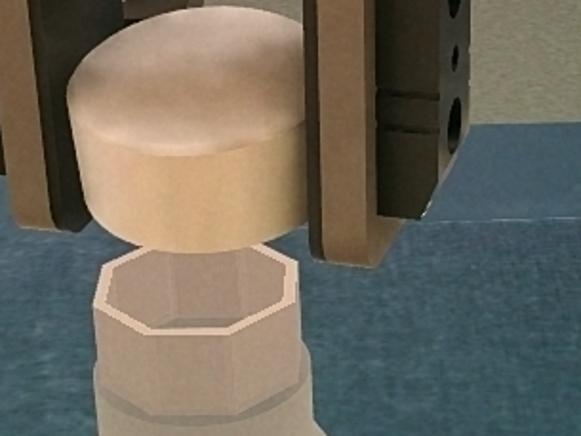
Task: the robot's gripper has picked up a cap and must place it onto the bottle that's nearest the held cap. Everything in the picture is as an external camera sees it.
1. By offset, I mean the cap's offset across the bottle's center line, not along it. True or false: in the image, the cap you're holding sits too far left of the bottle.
False

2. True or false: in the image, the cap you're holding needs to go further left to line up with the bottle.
True

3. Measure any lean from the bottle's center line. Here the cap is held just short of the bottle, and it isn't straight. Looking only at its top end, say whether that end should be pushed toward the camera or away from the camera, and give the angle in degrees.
Away from the camera, 8°

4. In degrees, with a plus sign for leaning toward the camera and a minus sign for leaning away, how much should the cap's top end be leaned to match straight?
-8°

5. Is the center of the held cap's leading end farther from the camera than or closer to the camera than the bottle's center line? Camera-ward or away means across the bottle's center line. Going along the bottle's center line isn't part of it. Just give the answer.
Farther

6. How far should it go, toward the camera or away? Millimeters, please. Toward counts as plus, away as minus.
+3.2 mm
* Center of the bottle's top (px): (196, 283)
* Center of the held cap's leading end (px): (214, 173)
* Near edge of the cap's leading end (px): (221, 251)
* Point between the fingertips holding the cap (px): (215, 165)
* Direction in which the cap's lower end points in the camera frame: [0.11, 0.81, 0.58]
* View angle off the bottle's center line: 61°
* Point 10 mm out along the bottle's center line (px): (191, 207)
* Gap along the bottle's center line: 12.6 mm
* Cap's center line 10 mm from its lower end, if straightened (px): (208, 94)
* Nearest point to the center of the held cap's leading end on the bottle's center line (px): (189, 187)
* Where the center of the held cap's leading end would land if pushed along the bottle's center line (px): (220, 268)
